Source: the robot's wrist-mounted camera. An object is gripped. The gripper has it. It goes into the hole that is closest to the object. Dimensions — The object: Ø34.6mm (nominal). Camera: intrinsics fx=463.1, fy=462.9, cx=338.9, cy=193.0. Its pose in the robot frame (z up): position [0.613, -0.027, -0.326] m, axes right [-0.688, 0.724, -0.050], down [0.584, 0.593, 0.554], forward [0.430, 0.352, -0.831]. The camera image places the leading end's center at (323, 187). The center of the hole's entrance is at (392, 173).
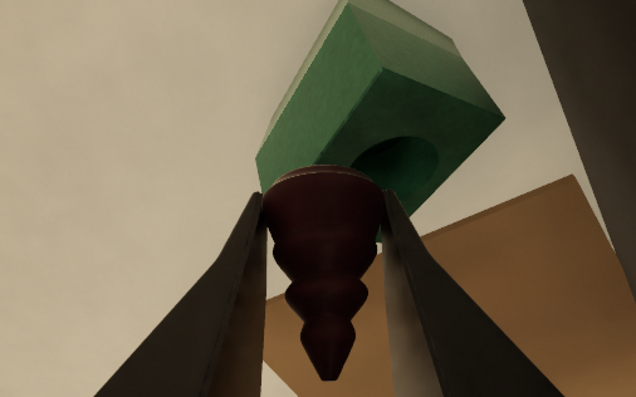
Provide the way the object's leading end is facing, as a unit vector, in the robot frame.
[-0.29, -0.40, -0.87]

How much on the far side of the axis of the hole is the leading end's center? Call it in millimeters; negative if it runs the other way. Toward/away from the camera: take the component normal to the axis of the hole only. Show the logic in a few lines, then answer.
Leading end at (323, 187), hole at (392, 173)
Gap along the axis ≈ 20.2 mm
Pushed straight in, it lands at (308, 139)
Its miss has a component of 61.5 px nearer to the camera
Scale that way ≈ 1.97 px/mm
Offset = 61.5 / 1.97 = 31.2 mm
Final answer: -31.2

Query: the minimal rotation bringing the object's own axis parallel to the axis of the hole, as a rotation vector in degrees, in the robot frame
[0, -15, 7]

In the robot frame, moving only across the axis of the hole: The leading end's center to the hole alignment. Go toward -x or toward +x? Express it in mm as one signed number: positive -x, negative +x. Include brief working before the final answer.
Move to the right ≈ 22.1 mm, along [-0.87, 0.44, -0.20]
Move further from the camera ≈ 31.2 mm, along [0.48, 0.80, -0.36]
x: 22.1 × -0.87 + 31.2 × 0.48 = -4.3 mm
Final answer: +4.3

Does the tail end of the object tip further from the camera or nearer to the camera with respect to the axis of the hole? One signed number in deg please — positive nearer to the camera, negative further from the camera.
-9

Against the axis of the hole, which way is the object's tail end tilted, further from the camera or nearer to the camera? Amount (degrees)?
further, 9°

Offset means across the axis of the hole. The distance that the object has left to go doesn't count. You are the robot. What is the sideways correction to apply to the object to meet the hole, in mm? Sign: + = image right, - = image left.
+22.1 mm

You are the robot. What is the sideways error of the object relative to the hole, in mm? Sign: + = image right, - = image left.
-22.1 mm

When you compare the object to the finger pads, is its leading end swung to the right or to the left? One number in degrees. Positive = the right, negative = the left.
-1

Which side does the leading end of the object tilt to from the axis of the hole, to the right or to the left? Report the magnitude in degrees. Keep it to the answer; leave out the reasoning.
right, 15°

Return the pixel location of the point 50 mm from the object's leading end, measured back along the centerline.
(329, 374)

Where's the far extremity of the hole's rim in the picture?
(400, 200)

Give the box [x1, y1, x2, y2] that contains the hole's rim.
[344, 136, 438, 204]

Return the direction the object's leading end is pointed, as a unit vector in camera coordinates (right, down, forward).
[-0.04, -0.89, 0.46]

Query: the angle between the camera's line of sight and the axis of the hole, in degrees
52°
